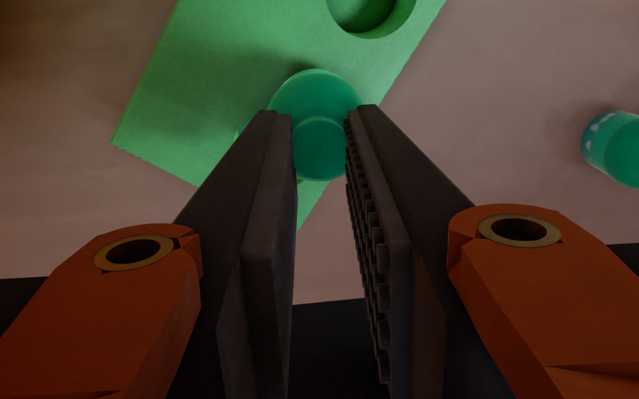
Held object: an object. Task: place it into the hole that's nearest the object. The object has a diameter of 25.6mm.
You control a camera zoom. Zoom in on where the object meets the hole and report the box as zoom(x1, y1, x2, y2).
zoom(140, 0, 470, 330)
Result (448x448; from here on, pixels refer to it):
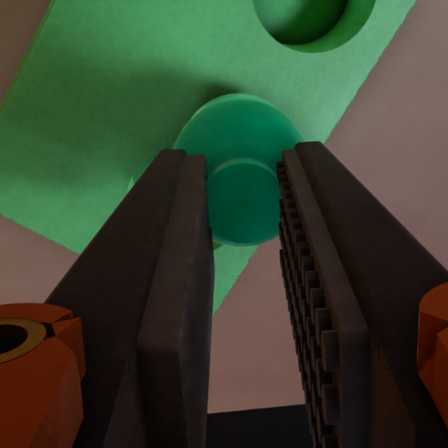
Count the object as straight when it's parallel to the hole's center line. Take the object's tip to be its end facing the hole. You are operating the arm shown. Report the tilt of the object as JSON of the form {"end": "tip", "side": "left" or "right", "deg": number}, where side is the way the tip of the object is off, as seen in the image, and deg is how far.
{"end": "tip", "side": "right", "deg": 4}
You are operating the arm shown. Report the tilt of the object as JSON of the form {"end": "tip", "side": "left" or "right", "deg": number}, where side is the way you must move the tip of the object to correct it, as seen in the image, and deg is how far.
{"end": "tip", "side": "left", "deg": 4}
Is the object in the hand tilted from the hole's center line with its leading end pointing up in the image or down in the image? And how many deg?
down, 1 degree
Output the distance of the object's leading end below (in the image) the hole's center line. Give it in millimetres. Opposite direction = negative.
-14.0
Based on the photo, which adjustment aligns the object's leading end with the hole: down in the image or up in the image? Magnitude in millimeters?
down, 14.0 mm
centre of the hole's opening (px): [185, 203]
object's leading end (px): [238, 151]
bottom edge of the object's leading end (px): [238, 206]
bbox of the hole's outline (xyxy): [126, 145, 242, 257]
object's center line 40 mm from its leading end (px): [243, 202]
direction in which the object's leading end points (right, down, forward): [-0.03, -0.36, 0.93]
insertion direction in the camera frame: [-0.09, -0.37, 0.92]
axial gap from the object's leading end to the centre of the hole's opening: 10.4 mm
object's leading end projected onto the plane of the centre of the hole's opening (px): [234, 141]
